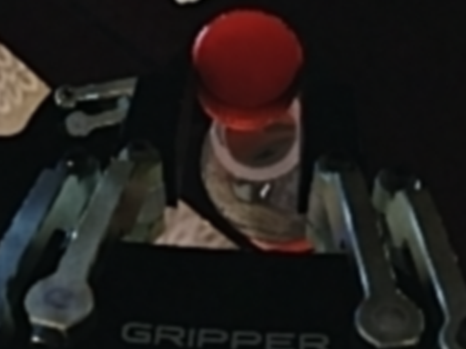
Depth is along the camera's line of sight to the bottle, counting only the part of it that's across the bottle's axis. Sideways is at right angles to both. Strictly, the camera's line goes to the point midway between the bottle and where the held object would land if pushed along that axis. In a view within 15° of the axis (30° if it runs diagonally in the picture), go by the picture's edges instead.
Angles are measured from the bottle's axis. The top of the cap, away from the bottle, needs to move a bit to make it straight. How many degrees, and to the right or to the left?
9° to the left
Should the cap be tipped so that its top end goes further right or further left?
left
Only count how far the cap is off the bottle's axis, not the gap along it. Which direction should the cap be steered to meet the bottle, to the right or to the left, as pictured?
It should be steered to the left.
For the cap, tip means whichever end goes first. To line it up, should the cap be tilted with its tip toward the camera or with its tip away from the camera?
Tilt it 5° with its tip toward the camera.
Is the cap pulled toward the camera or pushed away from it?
pushed
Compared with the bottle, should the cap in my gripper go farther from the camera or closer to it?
It should go closer to the camera.
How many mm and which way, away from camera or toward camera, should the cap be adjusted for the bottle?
6 mm toward the camera.
